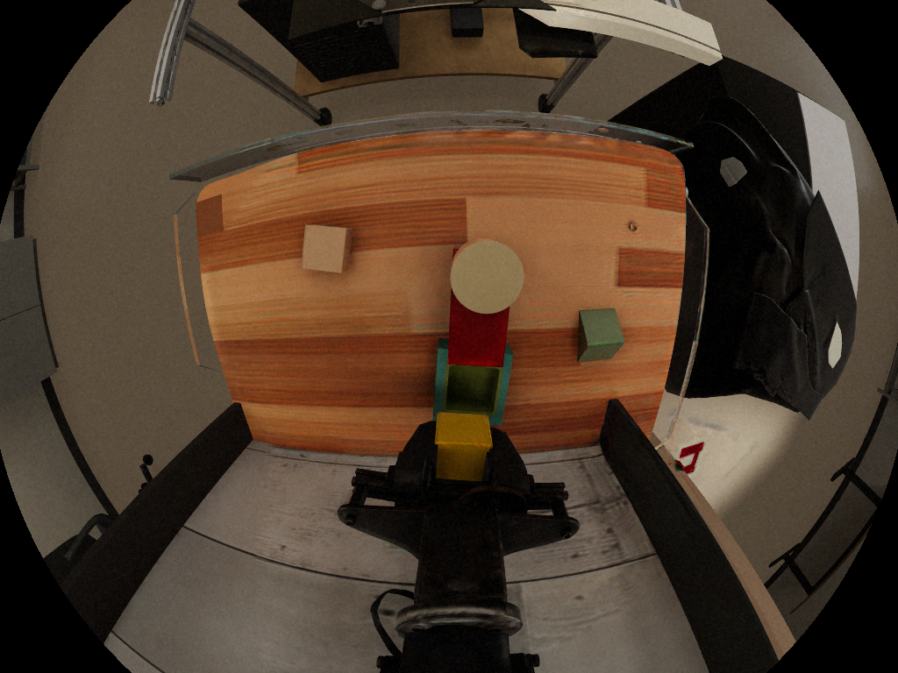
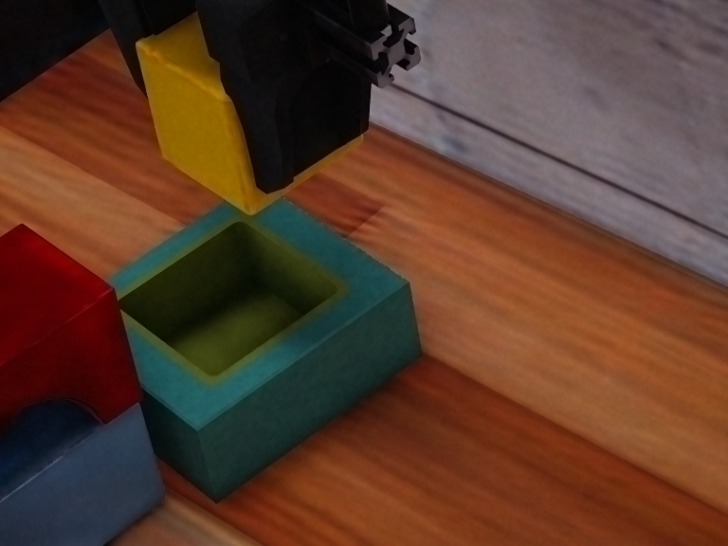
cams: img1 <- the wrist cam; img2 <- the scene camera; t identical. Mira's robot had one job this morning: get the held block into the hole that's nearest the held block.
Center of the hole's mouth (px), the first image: (472, 389)
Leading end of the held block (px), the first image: (460, 433)
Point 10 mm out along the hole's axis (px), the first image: (472, 397)
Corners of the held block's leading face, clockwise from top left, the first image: (437, 411), (488, 414), (482, 453), (435, 451)
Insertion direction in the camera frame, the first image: [0.02, -0.31, 0.95]
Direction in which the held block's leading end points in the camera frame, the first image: [0.02, -0.32, 0.95]
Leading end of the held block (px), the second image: (263, 151)
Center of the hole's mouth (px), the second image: (226, 296)
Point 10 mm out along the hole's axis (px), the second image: (218, 260)
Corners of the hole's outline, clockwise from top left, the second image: (113, 303), (239, 219), (341, 289), (212, 378)
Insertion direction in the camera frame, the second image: [0.14, 0.73, 0.67]
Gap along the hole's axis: 35 mm
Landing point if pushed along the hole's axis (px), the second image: (291, 280)
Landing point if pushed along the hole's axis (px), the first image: (460, 404)
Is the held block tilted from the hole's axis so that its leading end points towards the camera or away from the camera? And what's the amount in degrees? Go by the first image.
Towards, 1°
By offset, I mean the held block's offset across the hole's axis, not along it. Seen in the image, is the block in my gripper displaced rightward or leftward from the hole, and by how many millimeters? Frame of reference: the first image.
Leftward, 8 mm
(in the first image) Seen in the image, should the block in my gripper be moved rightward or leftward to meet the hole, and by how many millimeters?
Rightward, 8 mm
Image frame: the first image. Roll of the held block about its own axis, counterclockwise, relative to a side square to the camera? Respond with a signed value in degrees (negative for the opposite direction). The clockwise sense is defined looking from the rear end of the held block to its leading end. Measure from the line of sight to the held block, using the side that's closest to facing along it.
-6
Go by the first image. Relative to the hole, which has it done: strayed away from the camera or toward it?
away
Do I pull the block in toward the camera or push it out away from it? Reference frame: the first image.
Pull it in toward the camera, 11 mm.
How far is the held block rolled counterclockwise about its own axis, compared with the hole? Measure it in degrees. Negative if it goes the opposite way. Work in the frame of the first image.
1
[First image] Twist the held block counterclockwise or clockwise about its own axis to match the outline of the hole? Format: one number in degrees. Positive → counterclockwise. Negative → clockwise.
-1
